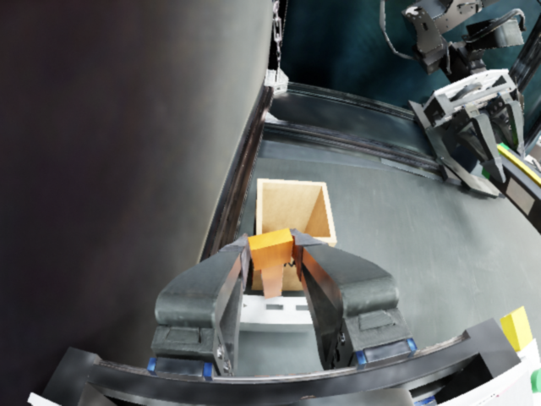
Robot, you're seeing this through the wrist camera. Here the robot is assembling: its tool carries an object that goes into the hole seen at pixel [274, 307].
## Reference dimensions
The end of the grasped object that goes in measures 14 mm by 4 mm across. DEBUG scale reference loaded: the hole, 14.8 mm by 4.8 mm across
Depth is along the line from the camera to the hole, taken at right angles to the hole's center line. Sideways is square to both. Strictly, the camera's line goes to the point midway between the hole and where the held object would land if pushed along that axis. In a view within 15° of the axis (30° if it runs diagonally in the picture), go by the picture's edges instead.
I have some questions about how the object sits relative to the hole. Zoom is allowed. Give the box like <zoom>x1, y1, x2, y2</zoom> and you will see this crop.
<zoom>220, 250, 320, 350</zoom>
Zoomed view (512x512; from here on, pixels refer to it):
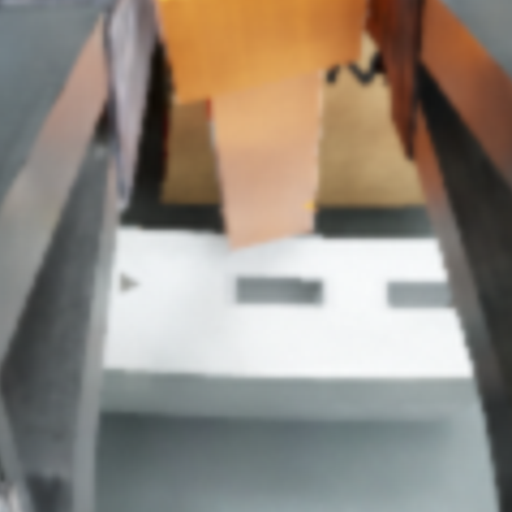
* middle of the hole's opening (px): [280, 291]
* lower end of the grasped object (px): [269, 230]
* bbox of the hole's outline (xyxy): [234, 275, 324, 306]
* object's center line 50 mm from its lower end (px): [264, 113]
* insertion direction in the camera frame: [-0.09, 0.61, 0.79]
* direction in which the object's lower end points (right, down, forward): [0.02, 0.62, 0.78]
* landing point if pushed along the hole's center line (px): [267, 236]
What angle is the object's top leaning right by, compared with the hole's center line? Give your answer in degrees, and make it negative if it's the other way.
-6
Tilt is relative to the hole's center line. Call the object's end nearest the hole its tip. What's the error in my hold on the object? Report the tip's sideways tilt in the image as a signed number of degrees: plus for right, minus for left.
6°
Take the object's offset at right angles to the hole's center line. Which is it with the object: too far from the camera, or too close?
Too far from the camera, 8 mm.
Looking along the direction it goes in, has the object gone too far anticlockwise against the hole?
Yes
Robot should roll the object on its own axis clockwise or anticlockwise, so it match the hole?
clockwise
